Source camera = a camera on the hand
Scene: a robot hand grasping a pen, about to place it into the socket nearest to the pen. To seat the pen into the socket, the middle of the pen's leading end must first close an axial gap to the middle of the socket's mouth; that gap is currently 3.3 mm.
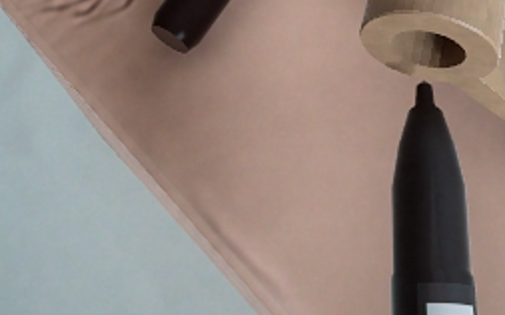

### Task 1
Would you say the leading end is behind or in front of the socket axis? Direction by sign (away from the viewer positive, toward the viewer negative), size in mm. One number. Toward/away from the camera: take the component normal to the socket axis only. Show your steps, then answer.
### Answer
Leading end at (423, 79), socket at (428, 49)
Gap along the axis ≈ 3.3 mm
Pushed straight in, it lands at (426, 65)
Its miss has a component of 15.1 px away from the viewer
Scale that way ≈ 2.26 px/mm
Offset = 15.1 / 2.26 = 6.7 mm
=> +6.7
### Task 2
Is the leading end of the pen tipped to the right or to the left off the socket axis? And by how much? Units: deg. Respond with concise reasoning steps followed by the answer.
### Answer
Leading end at (423, 79)
30 mm back along its center line: (430, 233)
If it were straight, that would be at (394, 226)
The difference has a component of 36.5 px to the right
At about 5.57 px/mm, that's 36.5 / 5.57 = 6.6 mm
Its tail end leans asin(6.6 / 30) = 13° that way, so its leading end points to the left
=> Left, 13°
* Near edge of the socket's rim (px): (431, 32)
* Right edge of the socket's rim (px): (466, 57)
